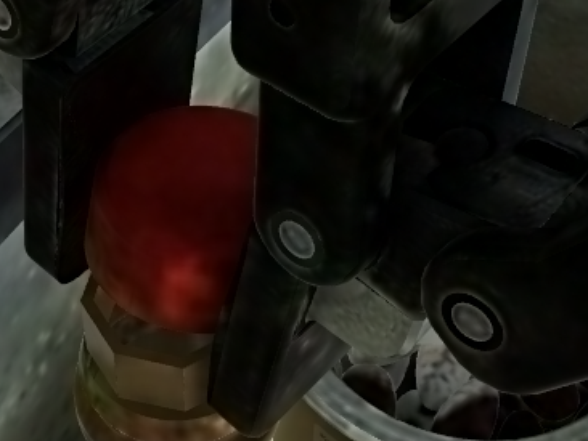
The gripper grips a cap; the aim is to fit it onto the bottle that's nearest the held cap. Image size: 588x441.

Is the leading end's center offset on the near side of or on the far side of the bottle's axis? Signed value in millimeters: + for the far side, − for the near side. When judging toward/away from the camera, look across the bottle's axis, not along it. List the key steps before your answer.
Leading end at [196, 251], bottle at [170, 290]
Gap along the axis ≈ 1.9 mm
Pushed straight on, it lands at [197, 260]
Its miss has a component of 29.1 px to the far side
Scale that way ≈ 7.03 px/mm
Offset = 29.1 / 7.03 = 4.1 mm
Answer: 4.1
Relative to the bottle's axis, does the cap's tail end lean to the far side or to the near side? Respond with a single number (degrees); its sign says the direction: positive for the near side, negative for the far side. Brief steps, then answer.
Leading end at [196, 251]
10 mm back along its center line: [204, 196]
If it were straight, that would be at [195, 198]
The difference has a component of 1.8 px to the far side
At about 7.12 px/mm, that's 1.8 / 7.12 = 0.3 mm
Its tail end leans asin(0.3 / 10) = 2° that way, so its leading end points to the near side
Answer: -2
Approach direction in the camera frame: [0.03, 0.56, 0.83]
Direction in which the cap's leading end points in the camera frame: [-0.07, 0.58, 0.81]
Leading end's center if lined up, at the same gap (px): [170, 281]
